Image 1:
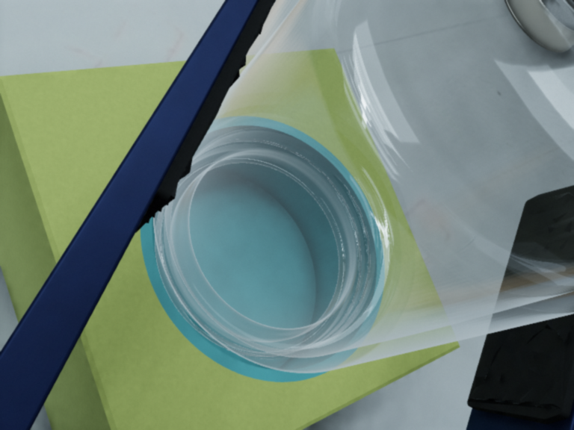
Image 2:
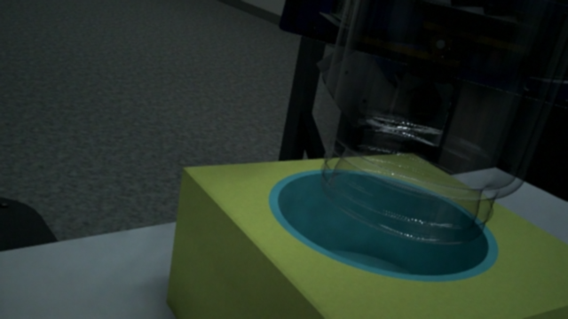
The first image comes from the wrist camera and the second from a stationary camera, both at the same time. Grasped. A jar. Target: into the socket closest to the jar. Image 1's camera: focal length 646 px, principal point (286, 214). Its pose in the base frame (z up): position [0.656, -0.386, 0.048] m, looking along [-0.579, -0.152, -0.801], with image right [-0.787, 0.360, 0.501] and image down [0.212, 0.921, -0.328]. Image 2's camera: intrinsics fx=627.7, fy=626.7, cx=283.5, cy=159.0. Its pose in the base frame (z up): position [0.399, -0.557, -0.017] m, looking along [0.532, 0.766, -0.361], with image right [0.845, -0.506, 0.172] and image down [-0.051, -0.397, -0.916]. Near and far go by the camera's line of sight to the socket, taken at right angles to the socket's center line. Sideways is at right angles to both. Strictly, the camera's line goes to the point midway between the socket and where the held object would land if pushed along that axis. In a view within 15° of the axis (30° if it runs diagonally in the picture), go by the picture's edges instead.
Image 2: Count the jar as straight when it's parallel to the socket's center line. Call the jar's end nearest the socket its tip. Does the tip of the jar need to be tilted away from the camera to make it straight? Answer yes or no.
yes
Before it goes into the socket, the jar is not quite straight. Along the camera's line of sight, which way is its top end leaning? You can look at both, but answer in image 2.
Away from the camera
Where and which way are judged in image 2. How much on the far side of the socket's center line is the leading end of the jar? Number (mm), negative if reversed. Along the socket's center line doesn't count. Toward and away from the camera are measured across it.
7.9
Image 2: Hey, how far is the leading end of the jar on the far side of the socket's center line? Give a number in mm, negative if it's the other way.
7.9
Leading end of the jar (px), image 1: (256, 250)
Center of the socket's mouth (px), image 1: (274, 240)
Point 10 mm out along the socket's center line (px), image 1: (291, 230)
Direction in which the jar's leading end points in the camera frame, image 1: [-0.46, 0.32, 0.83]
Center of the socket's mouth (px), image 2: (381, 216)
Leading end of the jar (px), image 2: (400, 204)
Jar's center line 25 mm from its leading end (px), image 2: (419, 141)
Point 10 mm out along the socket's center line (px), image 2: (388, 191)
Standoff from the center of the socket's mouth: 3.3 mm
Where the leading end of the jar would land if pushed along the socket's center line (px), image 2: (398, 212)
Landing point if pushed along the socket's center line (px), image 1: (251, 253)
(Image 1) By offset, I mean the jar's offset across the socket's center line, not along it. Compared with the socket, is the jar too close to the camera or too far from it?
Too close
